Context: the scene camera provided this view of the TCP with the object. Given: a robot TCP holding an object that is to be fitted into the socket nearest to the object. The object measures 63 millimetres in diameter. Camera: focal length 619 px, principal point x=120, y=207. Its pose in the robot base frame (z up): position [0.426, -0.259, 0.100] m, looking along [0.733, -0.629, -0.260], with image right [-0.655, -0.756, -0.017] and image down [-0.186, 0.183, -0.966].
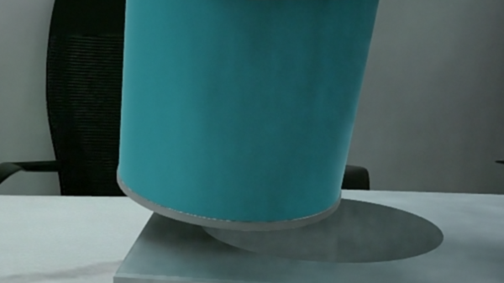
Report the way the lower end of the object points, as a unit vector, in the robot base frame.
[0.16, -0.06, -0.99]
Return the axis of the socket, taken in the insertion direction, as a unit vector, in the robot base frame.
[0.00, 0.00, -1.00]
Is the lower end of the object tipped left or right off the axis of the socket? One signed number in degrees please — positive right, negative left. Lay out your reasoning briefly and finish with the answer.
Lower end at x=226, y=182
30 mm back along its center line: x=238, y=78
If it were straight, that would be at x=228, y=76
The difference has a component of 10.6 px right
At about 3.72 px/mm, that's 10.6 / 3.72 = 2.8 mm
Its tail end leans asin(2.8 / 30) = 5° that way, so its lower end points left
So: -5
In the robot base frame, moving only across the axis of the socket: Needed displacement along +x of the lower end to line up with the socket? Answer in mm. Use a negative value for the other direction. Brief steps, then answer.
Move right ≈ 25.1 mm, along [-0.82, -0.58, 0.00]
Move to the far side ≈ -2.8 mm, along [0.58, -0.82, 0.00]
x: 25.1 × -0.82 + -2.8 × 0.58 = -22.2 mm
So: -22.2
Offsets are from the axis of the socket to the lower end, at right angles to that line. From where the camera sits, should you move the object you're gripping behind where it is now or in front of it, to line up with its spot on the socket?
In front
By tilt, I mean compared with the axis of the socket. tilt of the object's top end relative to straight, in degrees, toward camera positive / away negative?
+8°
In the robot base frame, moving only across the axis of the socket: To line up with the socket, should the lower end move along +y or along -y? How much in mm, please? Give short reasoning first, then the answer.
Move right ≈ 25.1 mm, along [-0.82, -0.58, 0.00]
Move to the far side ≈ -2.8 mm, along [0.58, -0.82, 0.00]
y: 25.1 × -0.58 + -2.8 × -0.82 = -12.3 mm
So: 12.3 mm -y
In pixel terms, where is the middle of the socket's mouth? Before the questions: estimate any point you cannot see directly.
x=315, y=223
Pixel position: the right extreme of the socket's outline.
x=440, y=229
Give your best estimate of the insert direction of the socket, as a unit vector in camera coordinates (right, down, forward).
[0.02, 0.97, 0.26]
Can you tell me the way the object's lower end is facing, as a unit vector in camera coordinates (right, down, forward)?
[-0.04, 0.91, 0.41]
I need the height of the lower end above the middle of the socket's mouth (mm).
10.1
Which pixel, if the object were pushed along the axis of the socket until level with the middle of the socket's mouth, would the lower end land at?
x=225, y=216
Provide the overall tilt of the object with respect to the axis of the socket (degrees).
10
